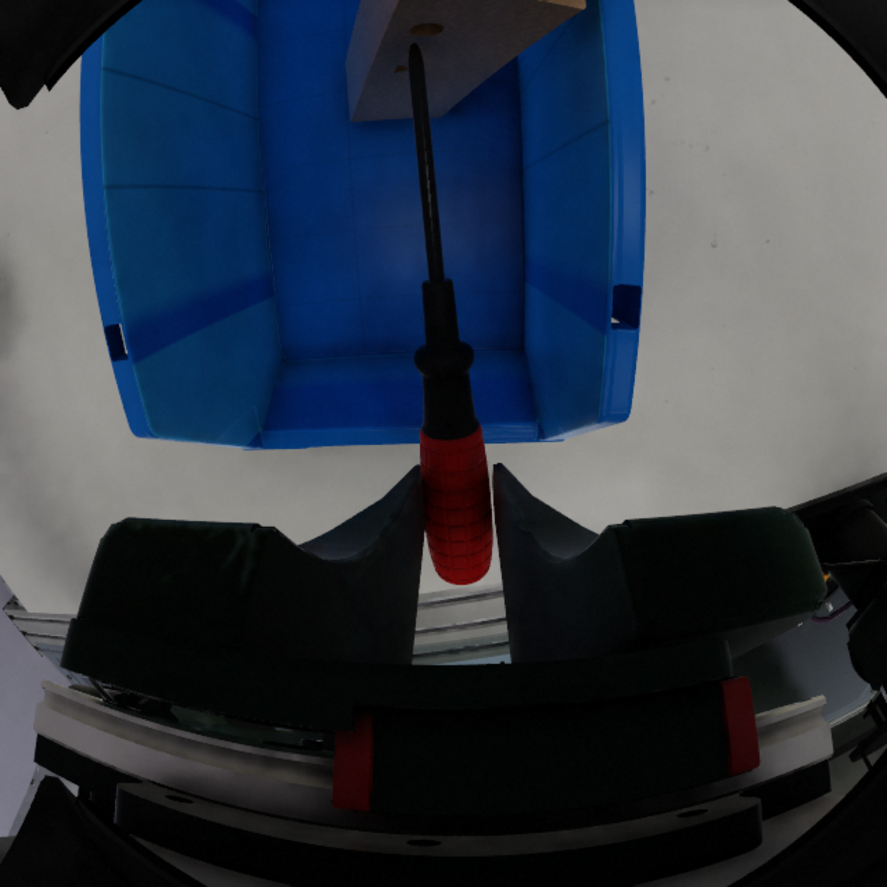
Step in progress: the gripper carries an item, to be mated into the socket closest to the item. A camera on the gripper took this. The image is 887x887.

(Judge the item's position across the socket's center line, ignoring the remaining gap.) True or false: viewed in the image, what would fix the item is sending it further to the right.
True

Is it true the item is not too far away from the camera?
No

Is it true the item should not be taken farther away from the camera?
Yes

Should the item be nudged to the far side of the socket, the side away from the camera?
No

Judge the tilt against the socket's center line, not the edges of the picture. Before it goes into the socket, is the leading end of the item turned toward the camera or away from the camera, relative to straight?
toward
